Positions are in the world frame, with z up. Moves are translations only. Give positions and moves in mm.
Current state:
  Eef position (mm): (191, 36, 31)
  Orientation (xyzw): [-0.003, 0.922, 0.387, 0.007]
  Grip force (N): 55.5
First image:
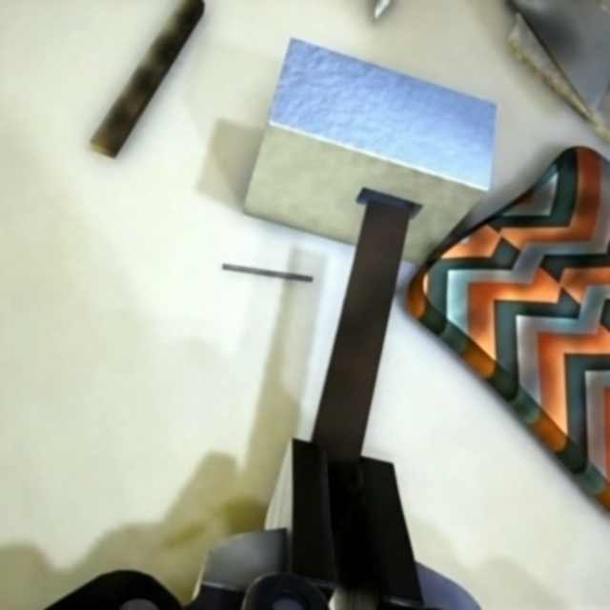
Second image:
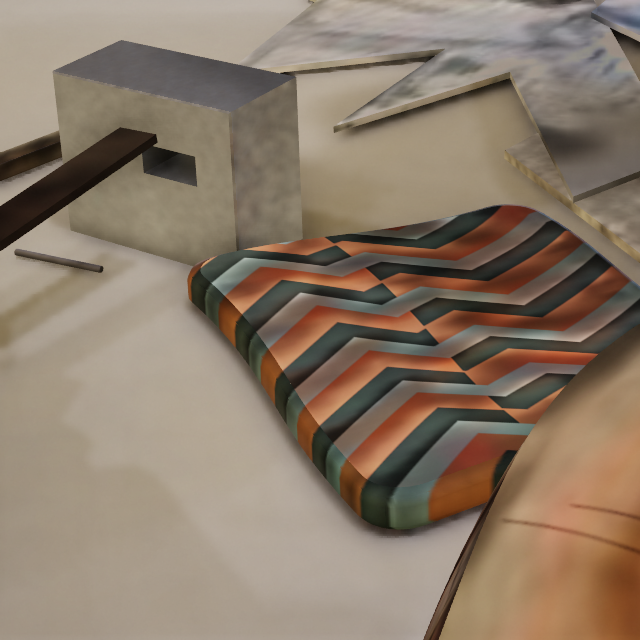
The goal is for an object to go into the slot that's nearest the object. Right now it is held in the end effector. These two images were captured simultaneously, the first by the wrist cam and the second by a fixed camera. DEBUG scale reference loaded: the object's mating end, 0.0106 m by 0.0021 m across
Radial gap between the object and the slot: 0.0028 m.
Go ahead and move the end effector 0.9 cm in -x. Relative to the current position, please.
(-9, 0, 0)
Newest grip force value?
55.5 N
